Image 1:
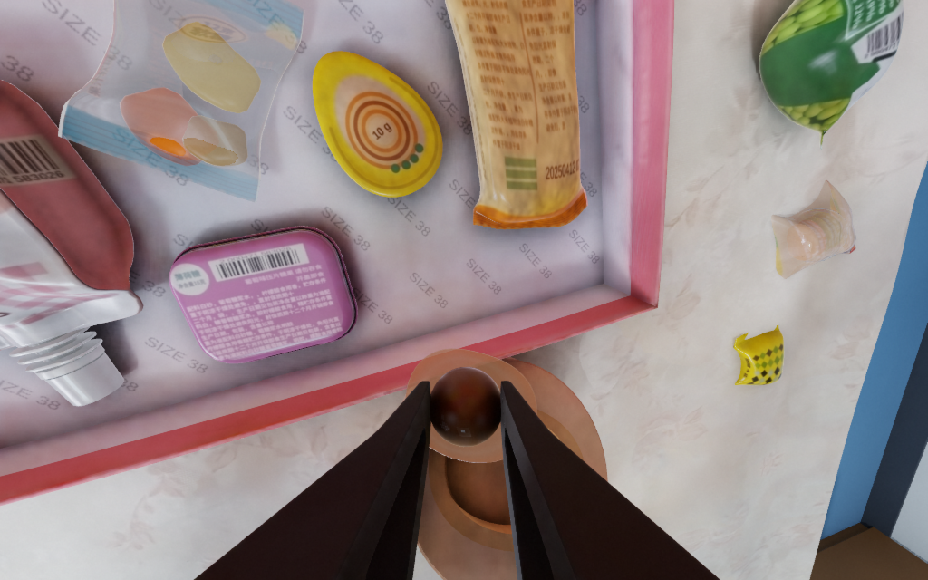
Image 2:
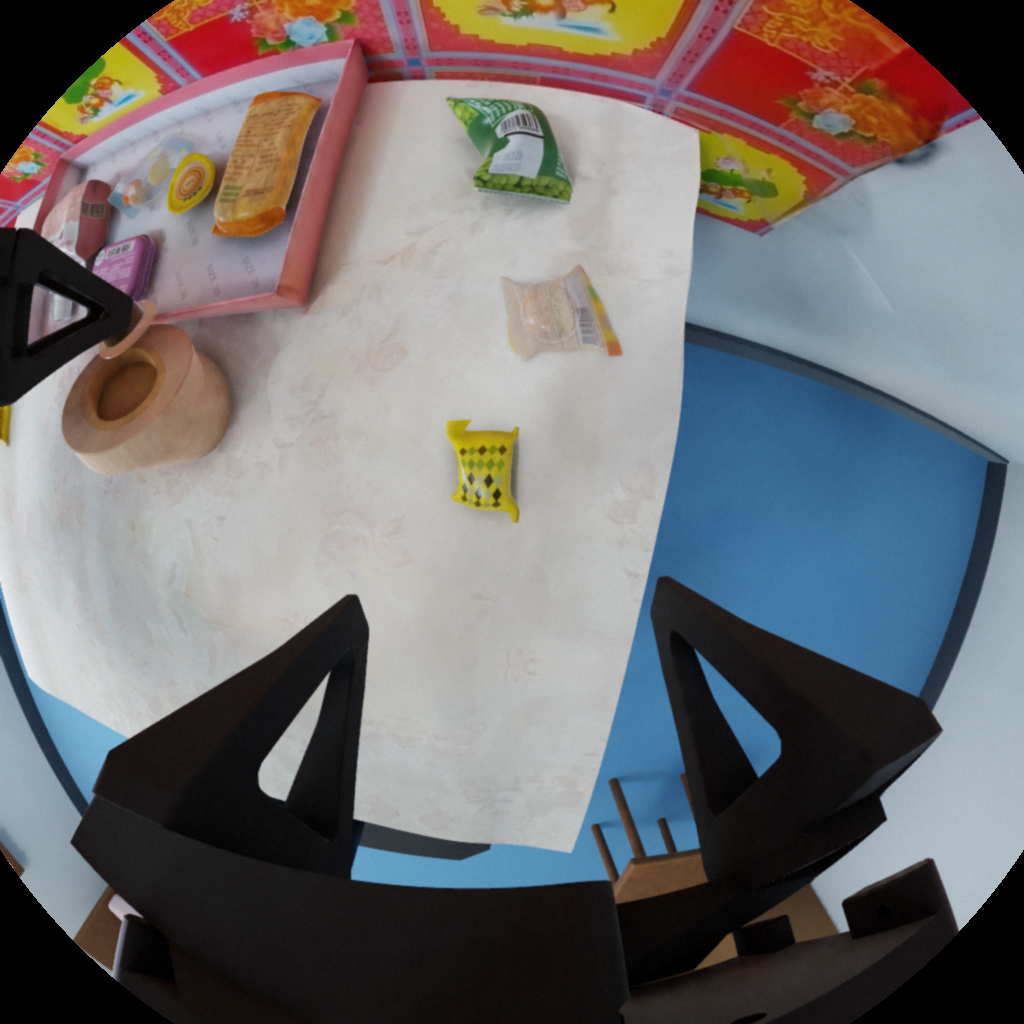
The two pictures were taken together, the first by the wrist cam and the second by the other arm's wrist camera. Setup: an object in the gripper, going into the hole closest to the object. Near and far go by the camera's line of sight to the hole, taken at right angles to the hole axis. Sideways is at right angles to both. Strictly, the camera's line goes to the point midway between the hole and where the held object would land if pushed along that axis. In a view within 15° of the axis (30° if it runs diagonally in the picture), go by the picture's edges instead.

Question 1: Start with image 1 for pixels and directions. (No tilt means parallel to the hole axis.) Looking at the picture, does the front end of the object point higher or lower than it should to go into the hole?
higher
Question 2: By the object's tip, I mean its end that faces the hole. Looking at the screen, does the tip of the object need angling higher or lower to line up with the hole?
Lower
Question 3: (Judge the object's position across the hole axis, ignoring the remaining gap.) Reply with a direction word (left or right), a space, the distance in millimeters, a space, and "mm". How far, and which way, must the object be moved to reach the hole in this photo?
right 17.9 mm
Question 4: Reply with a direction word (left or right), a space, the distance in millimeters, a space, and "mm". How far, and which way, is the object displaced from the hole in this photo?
left 17.9 mm
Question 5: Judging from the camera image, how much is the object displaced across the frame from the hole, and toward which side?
17.9 mm toward the left
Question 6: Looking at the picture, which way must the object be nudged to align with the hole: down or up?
Down
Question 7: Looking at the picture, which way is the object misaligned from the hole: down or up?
Up
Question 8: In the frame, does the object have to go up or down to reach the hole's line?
It has to go down in the frame.
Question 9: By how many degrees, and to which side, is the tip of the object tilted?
12° to the right
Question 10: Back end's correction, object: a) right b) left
a
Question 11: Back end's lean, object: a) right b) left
b
